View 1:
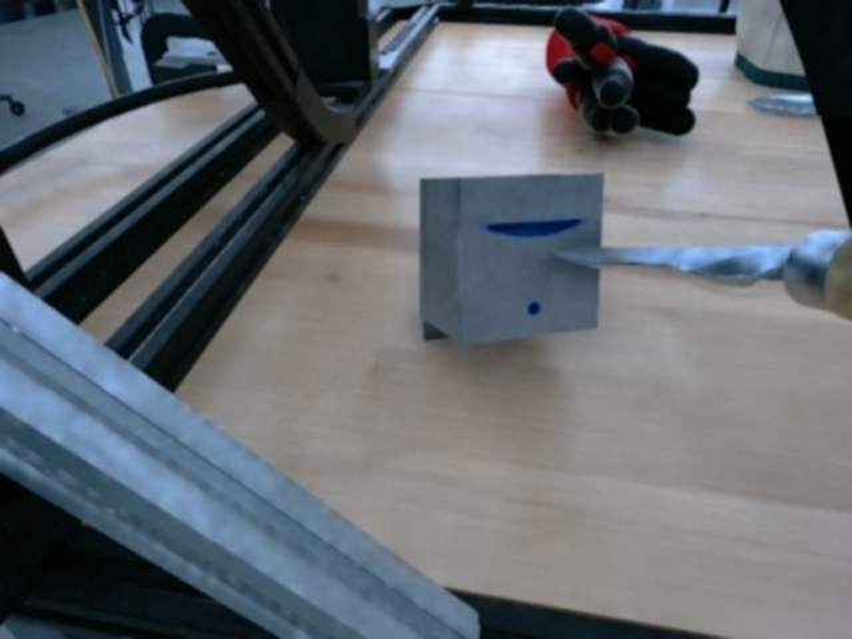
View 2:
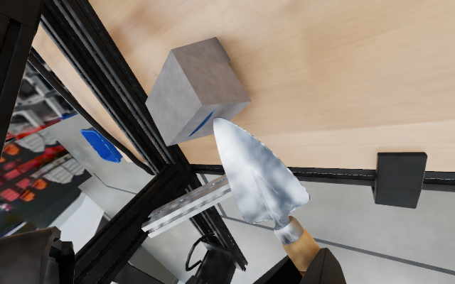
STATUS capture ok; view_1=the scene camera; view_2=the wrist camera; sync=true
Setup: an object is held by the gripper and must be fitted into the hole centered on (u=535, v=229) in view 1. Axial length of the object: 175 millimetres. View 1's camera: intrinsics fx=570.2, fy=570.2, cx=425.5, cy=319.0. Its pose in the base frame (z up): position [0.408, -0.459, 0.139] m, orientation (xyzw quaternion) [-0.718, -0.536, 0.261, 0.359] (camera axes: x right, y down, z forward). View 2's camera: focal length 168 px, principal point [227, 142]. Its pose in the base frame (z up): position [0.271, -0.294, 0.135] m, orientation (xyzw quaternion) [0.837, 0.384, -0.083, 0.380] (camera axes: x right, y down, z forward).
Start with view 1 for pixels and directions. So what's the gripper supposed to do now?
Tilt the object's tail end 7° closer to the camera, pivoting on its leading end. Move the object 4.5 mm up in the image and 9.0 mm closer to the camera. Then push it straight in.
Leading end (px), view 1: [557, 248]
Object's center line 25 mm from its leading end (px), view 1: [613, 257]
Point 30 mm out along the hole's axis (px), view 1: [590, 237]
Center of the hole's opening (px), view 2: [201, 125]
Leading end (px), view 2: [214, 117]
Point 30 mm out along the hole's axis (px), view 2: [222, 162]
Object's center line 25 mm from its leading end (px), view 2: [234, 146]
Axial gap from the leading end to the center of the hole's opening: 0.2 mm
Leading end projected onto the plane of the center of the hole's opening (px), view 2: [214, 117]
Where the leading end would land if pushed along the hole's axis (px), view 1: [557, 248]
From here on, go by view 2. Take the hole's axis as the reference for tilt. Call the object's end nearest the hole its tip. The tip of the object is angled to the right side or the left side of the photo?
It is angled to the left side.
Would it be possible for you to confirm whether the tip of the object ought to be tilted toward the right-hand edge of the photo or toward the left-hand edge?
It ought to be tilted toward the right-hand edge.
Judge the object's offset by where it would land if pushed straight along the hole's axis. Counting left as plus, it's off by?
-10.1 mm
